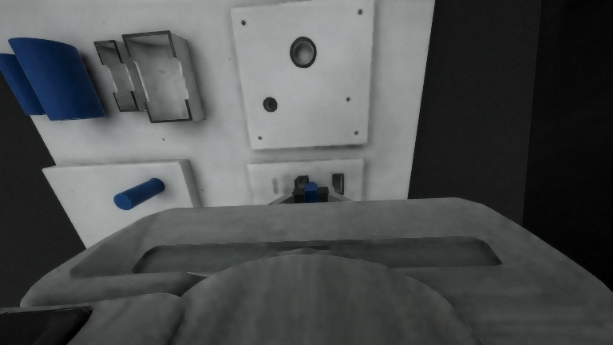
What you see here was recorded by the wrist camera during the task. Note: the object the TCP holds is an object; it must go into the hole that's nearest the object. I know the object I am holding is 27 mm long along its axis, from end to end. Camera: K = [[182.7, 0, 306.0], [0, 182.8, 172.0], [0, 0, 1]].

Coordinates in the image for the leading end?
[311, 189]
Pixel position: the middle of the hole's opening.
[302, 186]
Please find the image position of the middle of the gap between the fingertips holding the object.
[311, 194]
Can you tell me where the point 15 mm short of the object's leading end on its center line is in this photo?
[311, 196]
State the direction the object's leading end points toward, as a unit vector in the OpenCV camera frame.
[0.03, -0.31, 0.95]
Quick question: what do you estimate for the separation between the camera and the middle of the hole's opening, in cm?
18.9 cm
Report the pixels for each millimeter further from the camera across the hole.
0.9
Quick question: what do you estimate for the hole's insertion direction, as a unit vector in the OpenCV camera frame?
[0.04, -0.33, 0.94]
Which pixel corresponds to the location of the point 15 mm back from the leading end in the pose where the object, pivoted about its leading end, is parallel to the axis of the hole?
[311, 196]
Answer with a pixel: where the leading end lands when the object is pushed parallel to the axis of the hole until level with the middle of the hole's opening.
[311, 188]
